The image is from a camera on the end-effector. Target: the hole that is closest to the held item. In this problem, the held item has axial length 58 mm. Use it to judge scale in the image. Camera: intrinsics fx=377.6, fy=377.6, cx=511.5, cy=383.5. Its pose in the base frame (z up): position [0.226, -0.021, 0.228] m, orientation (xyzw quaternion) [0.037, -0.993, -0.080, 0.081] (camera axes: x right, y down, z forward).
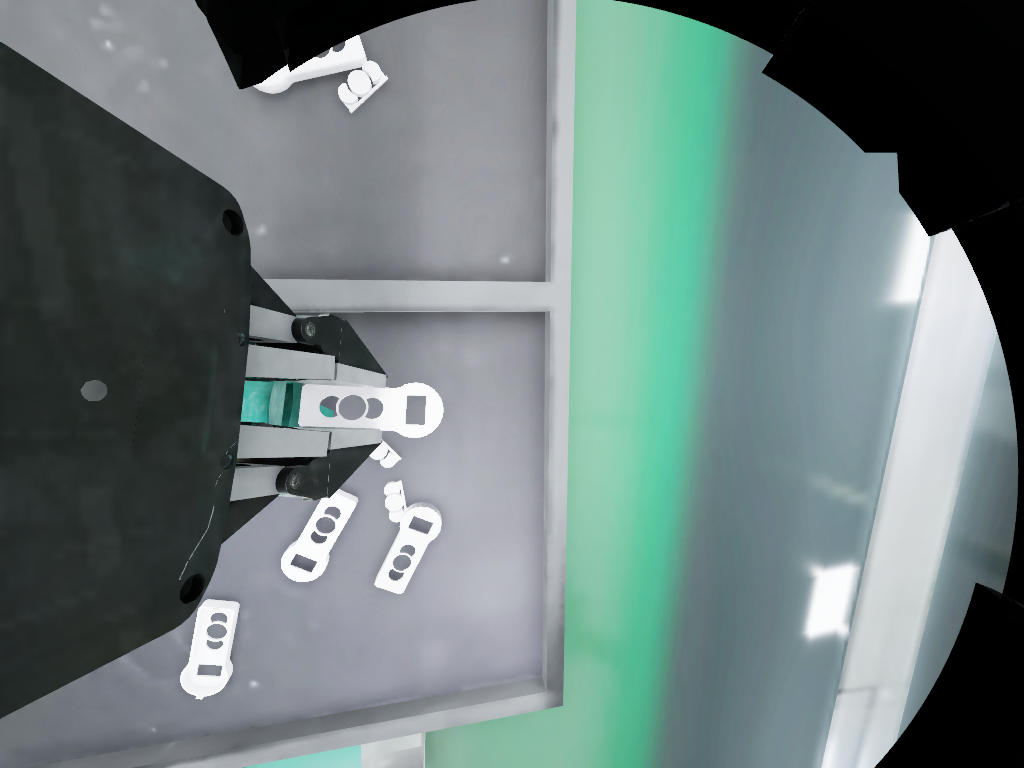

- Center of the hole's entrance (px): (288, 406)
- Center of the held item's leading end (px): (302, 406)
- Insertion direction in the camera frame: [-0.98, -0.06, -0.17]
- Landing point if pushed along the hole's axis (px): (294, 405)

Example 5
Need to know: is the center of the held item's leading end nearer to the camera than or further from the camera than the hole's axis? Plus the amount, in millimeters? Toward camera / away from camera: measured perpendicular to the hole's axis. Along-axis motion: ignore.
6.2 mm further

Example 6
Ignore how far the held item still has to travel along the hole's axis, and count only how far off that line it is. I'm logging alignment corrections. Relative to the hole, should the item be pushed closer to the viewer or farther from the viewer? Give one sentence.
It should be pushed closer to the viewer.

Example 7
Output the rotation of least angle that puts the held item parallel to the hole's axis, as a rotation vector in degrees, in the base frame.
[0, 6, 1]

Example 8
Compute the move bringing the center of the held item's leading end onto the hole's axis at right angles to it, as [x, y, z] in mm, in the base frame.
[0.0, -1.2, 6.1]

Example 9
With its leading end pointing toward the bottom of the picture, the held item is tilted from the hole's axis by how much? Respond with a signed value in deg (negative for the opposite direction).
0.5

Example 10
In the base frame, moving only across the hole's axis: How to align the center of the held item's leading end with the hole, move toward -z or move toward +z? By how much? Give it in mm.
6.1 mm +z

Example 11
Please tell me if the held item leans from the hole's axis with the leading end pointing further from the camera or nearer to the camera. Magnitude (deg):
5.7° nearer

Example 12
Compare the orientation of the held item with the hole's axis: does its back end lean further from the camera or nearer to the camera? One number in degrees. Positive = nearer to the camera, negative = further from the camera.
-5.7
